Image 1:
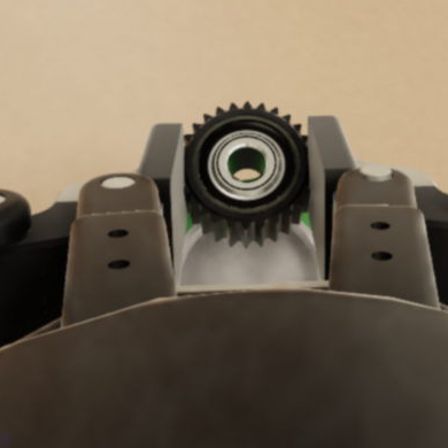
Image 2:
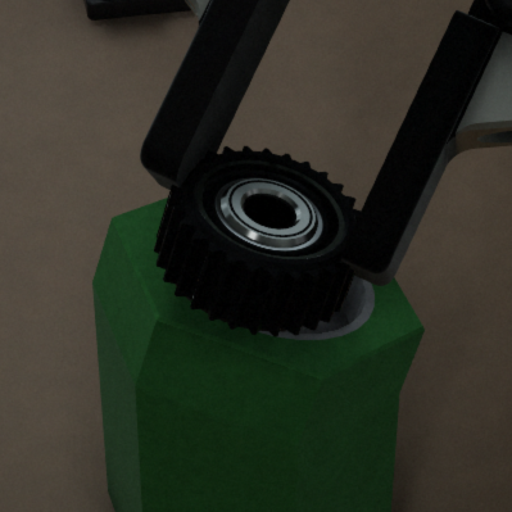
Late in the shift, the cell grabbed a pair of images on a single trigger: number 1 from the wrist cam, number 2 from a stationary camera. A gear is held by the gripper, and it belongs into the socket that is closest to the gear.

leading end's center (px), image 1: (247, 186)
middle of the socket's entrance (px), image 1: (249, 276)
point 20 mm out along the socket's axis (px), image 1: (251, 257)
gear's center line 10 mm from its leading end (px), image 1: (246, 166)
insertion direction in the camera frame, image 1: [-0.08, 0.36, 0.93]
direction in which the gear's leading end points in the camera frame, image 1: [-0.06, 0.46, 0.89]
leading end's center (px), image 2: (249, 271)
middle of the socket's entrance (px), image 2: (268, 270)
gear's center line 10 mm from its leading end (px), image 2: (267, 219)
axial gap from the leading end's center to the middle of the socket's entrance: 0.97 cm
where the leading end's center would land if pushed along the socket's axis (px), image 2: (231, 324)
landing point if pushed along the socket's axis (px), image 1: (246, 198)
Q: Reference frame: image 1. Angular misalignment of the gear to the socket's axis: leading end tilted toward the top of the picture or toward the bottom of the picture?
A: down
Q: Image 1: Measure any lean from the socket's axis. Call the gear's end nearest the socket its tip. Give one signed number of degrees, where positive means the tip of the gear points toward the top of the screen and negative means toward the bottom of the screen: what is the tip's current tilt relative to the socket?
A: -7
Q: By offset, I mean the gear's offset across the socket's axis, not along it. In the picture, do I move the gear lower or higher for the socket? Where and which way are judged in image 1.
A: Move it lower in the picture.
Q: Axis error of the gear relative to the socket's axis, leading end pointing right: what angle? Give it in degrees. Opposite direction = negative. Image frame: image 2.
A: 0
